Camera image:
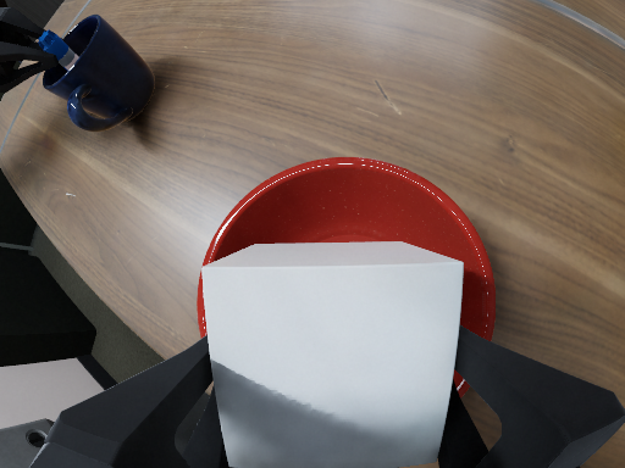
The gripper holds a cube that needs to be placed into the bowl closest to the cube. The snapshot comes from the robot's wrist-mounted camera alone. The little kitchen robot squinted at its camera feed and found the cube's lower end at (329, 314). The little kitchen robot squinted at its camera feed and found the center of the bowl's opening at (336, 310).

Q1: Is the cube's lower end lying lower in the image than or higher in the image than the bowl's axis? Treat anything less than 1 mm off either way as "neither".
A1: neither
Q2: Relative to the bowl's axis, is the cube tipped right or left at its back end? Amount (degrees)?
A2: Right, 12°
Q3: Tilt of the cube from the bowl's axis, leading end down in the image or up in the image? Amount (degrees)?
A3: Up, 13°
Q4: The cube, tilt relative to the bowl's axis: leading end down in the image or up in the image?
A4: Up
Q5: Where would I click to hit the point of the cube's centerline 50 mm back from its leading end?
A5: (333, 363)
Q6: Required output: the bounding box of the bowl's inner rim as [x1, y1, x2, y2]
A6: [207, 171, 483, 443]
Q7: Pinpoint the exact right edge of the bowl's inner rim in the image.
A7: (483, 306)
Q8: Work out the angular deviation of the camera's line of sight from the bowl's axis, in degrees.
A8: 10°
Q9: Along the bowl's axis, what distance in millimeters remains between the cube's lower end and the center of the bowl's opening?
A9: Can't tell exactly from nearly end-on: probably 13 to 30 mm. A side view would settle it.
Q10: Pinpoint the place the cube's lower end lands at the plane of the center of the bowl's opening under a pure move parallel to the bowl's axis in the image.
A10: (336, 311)
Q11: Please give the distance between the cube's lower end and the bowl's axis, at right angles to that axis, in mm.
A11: 0 mm
